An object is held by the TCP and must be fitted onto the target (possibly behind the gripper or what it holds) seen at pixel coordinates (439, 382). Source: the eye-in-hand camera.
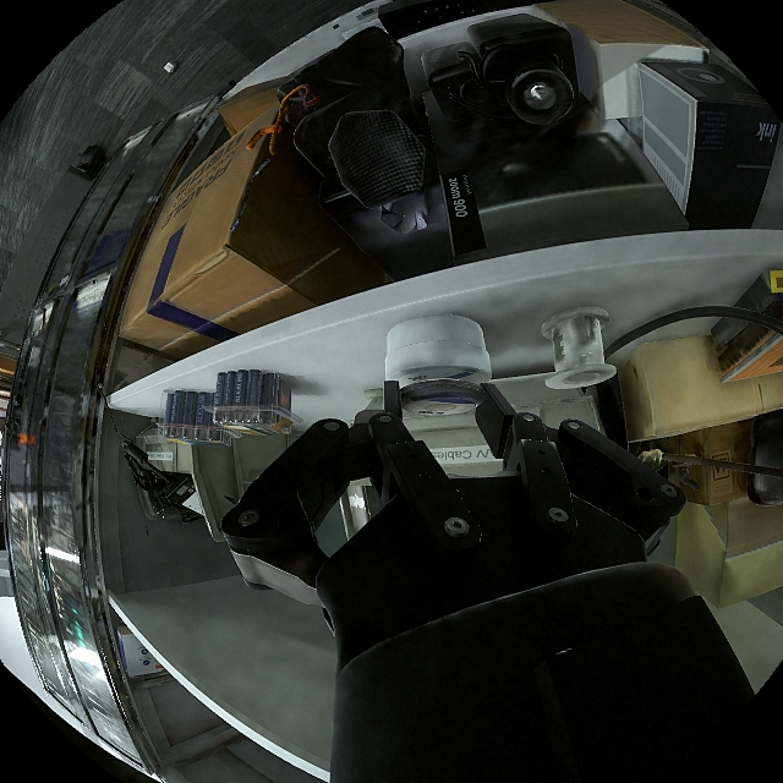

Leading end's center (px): (439, 386)
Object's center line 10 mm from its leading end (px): (440, 406)
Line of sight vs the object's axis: 73 deg
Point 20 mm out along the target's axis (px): (441, 418)
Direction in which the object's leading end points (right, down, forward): [0.00, -0.96, 0.28]
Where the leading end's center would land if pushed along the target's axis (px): (438, 371)
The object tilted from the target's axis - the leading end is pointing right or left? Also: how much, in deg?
1 deg right
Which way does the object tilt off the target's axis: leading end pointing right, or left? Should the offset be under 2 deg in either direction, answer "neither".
neither
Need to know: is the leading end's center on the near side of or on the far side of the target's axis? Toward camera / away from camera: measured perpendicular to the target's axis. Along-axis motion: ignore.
Near side
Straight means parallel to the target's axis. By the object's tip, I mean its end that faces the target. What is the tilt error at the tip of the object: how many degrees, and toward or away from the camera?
2° away from the camera
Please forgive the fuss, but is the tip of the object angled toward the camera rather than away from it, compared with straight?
No
